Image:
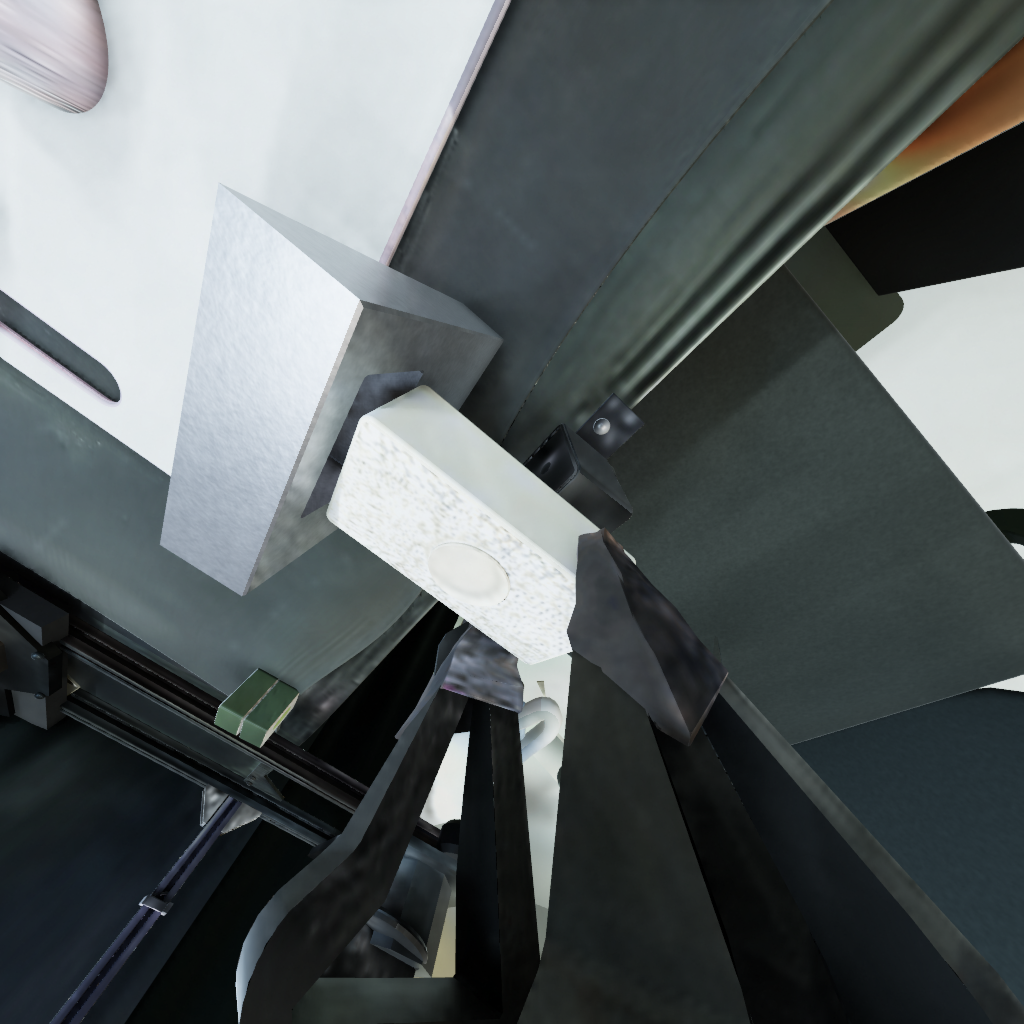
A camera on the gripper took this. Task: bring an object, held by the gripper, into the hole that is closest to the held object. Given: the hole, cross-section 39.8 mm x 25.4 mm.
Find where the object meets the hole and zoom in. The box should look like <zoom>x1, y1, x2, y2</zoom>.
<zoom>240, 280, 760, 800</zoom>
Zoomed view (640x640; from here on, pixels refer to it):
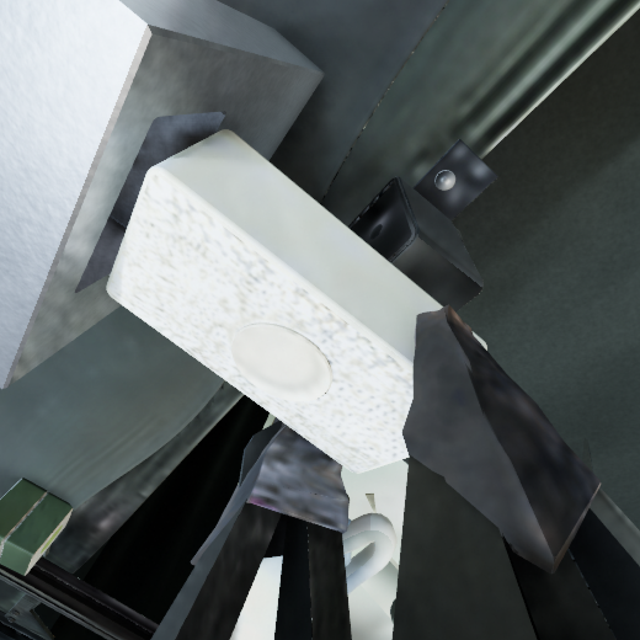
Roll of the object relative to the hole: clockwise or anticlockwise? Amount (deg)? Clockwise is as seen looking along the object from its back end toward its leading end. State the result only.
12.7 deg anticlockwise
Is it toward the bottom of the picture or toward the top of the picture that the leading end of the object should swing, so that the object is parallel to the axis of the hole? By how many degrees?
0.2 deg down
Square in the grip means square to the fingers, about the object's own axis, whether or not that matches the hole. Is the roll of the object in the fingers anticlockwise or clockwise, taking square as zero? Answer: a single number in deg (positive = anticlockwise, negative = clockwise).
1.2
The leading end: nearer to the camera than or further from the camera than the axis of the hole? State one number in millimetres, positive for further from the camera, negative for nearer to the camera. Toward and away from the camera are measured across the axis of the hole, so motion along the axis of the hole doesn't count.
-2.8
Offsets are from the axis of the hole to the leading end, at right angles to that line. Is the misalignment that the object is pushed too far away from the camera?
No
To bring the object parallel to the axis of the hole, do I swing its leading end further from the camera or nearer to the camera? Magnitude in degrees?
1.5 deg further
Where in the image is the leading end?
(161, 210)
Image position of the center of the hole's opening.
(152, 200)
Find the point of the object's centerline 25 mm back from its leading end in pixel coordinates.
(265, 290)
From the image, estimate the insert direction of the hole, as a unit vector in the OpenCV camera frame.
[-0.78, -0.61, -0.14]
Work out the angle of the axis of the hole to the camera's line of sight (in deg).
71.5
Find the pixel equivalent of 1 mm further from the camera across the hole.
1.8
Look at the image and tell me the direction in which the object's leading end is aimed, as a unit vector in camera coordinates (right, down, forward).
[-0.77, -0.61, -0.17]
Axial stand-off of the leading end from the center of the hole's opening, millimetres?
3.3 mm
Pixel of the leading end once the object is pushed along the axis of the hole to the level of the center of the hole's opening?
(146, 199)
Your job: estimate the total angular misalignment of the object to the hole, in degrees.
1.5
